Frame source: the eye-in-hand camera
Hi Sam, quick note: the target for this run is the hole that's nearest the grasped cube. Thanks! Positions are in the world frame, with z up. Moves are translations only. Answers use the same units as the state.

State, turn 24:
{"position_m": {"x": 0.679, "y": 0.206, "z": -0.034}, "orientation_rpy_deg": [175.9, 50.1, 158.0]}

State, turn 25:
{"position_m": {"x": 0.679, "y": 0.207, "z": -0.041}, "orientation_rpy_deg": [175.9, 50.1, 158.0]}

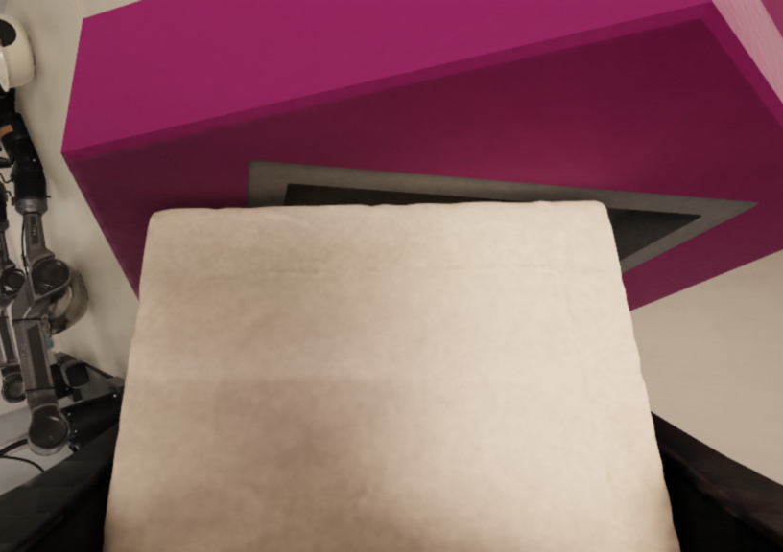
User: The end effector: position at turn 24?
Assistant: {"x": 0.679, "y": 0.206, "z": -0.034}

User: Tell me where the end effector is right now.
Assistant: {"x": 0.679, "y": 0.207, "z": -0.041}
